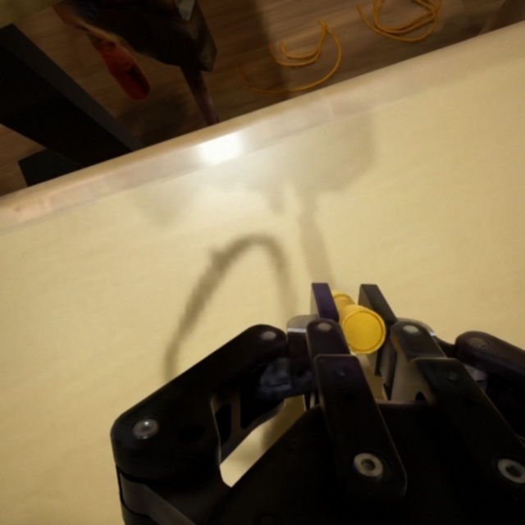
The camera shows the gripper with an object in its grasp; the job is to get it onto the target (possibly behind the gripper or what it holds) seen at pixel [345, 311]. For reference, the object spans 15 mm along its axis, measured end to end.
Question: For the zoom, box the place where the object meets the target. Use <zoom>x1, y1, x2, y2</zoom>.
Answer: <zoom>290, 290, 390, 390</zoom>
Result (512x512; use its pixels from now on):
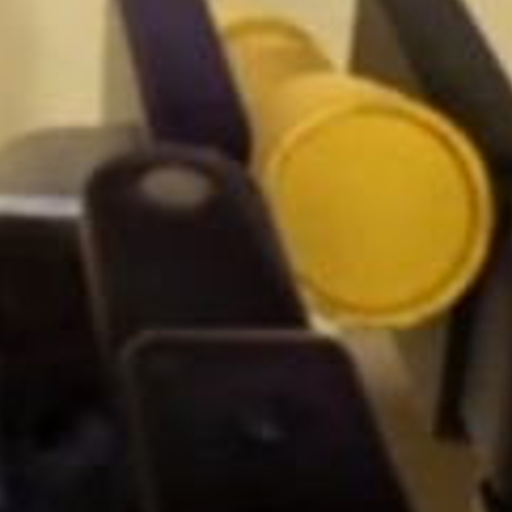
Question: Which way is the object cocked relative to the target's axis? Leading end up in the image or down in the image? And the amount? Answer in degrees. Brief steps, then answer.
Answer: Leading end at [327, 177]
10 mm back along its center line: [358, 200]
If it were straight, that would be at [358, 200]
The difference has a component of 0.4 px up in the image
At about 14.85 px/mm, that's 0.4 / 14.85 = 0.0 mm
Its back end leans asin(0.0 / 10) = 0° that way
Answer: 0°
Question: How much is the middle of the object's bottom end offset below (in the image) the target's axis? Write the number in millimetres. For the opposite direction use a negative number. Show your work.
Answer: Leading end at [327, 177], target at [285, 106]
Gap along the axis ≈ 39.9 mm
Pushed straight on, it lands at [238, 112]
Its miss has a component of 6.4 px down in the image
Scale that way ≈ 10.77 px/mm
Offset = 6.4 / 10.77 = 0.6 mm
Answer: 0.6
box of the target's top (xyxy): [223, 44, 348, 168]
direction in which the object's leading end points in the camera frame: [0.04, 0.02, 1.00]
